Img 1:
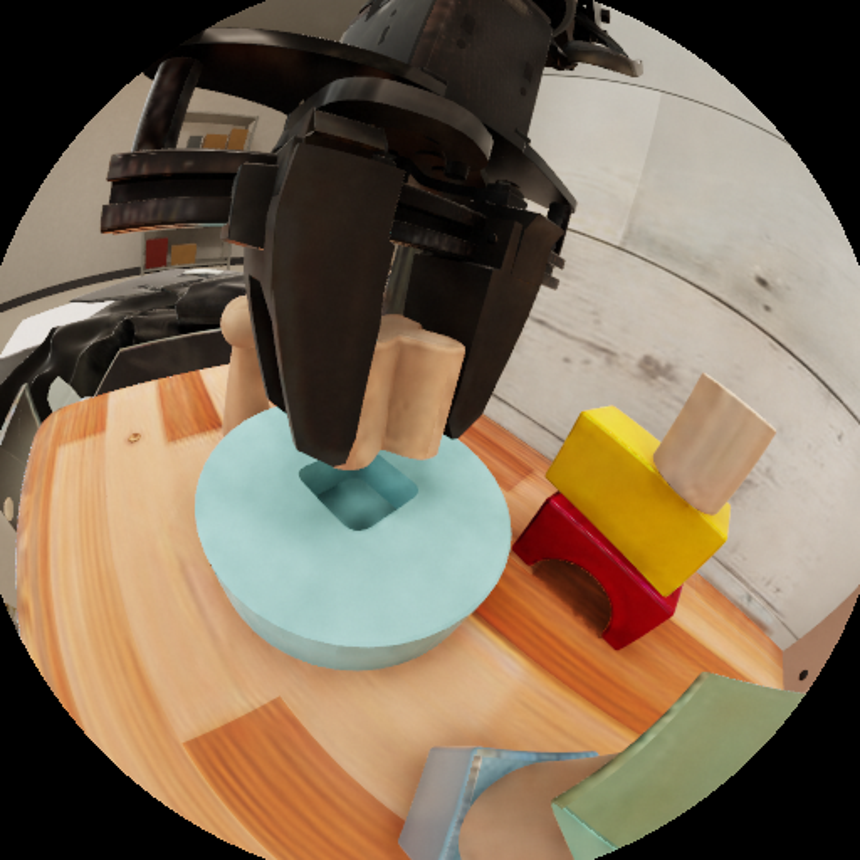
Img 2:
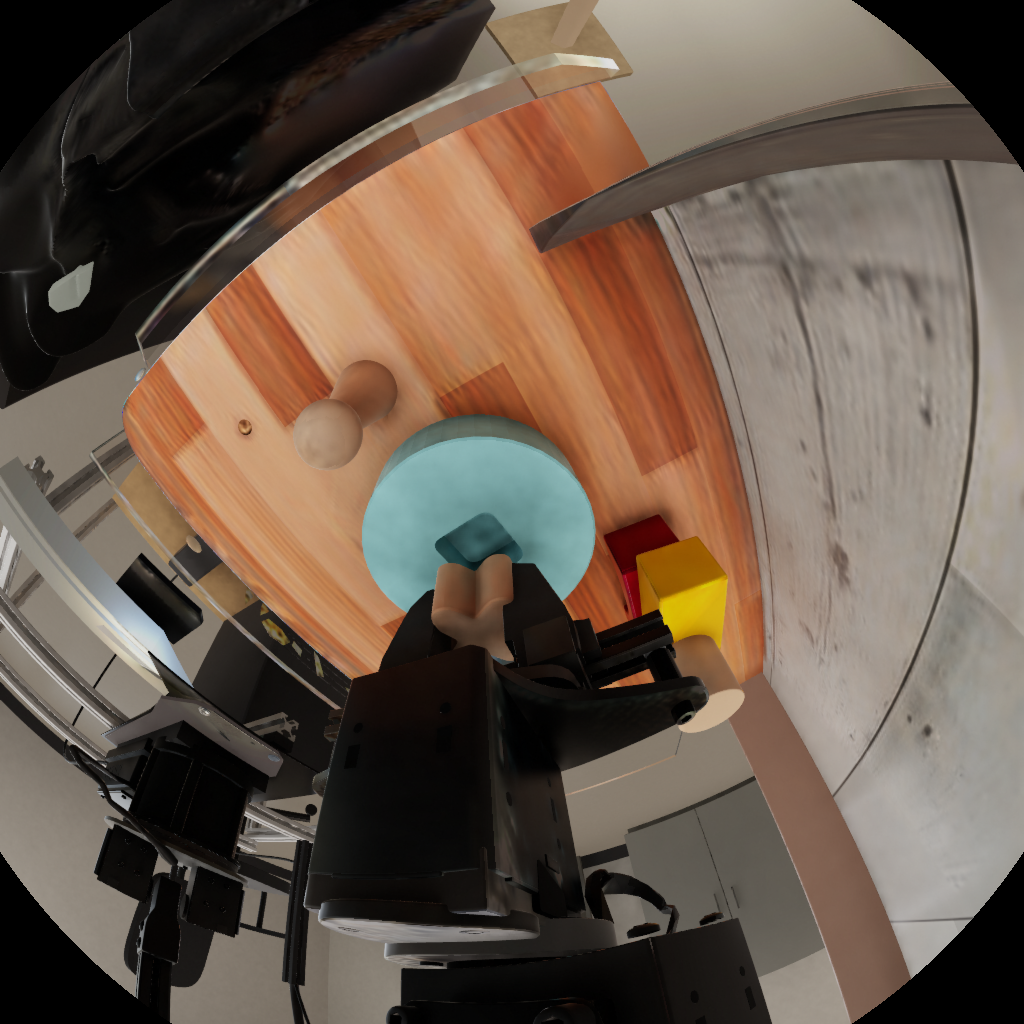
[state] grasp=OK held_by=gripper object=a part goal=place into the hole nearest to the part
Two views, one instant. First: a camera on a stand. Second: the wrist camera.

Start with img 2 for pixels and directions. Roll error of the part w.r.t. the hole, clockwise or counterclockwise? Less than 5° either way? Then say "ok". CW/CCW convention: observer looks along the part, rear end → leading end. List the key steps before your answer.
Across its leading end, its midline runs from (445, 596) to (517, 582)
Matched to the hole, that would run from (451, 606) to (511, 571)
So it's rolled about 23° clockwise
=> clockwise

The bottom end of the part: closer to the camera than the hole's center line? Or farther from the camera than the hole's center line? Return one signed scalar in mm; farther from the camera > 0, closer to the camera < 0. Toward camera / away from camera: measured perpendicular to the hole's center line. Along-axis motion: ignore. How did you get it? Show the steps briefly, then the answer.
Img 2: leading end at (480, 589), hole at (479, 550)
Img 1: leading end at (369, 431), hole at (359, 482)
Let g be the gap along the axis, d the offset away from img 2's camera, and s the offset to the right in img 2
s ≈ -0.5 mm
In img 2 it looks 13.6 mm out along the axis: 0.57 g + 0.82 d = 13.6
In img 1 it looks 12.1 mm out along the axis: 0.71 g - 0.68 d + 0.19 s = 12.1
Solving: g = 19.8 mm, d = 2.8 mm
=> 2.8

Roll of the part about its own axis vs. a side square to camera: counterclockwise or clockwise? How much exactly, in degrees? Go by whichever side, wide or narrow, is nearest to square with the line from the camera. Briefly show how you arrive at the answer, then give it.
Across its leading end, its midline runs from (445, 596) to (517, 582)
Square to the camera, that would run from (443, 589) to (517, 588)
So it's rolled about 13° counterclockwise
=> counterclockwise, 13°

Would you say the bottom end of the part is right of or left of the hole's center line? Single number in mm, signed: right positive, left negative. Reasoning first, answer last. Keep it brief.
Leading end at (480, 589), hole at (479, 550)
Gap along the axis ≈ 19.8 mm
Pushed straight in, it lands at (478, 556)
Its miss has a component of 1.2 px left
Scale that way ≈ 2.6 px/mm
Offset = 1.2 / 2.6 = 0.5 mm
=> -0.5

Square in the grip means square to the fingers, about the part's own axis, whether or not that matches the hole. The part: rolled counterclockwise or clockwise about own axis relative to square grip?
clockwise

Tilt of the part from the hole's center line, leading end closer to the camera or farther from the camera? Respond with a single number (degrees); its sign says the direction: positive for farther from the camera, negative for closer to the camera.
5

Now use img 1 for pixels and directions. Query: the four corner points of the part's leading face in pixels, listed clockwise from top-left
(305, 408), (396, 402), (444, 456), (330, 474)

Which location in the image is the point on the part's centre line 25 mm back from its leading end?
(386, 325)

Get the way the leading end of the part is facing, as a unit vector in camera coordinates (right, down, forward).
[-0.21, 0.85, 0.49]

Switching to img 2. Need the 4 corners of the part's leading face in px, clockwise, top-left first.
(434, 565), (509, 550), (523, 610), (455, 623)

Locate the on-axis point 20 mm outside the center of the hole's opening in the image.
(481, 583)

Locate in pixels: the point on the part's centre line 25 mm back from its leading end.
(481, 637)

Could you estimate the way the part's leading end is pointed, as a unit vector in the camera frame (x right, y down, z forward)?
[-0.07, -0.43, 0.90]

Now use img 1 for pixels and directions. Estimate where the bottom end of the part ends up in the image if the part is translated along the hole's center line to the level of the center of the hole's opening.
(358, 489)
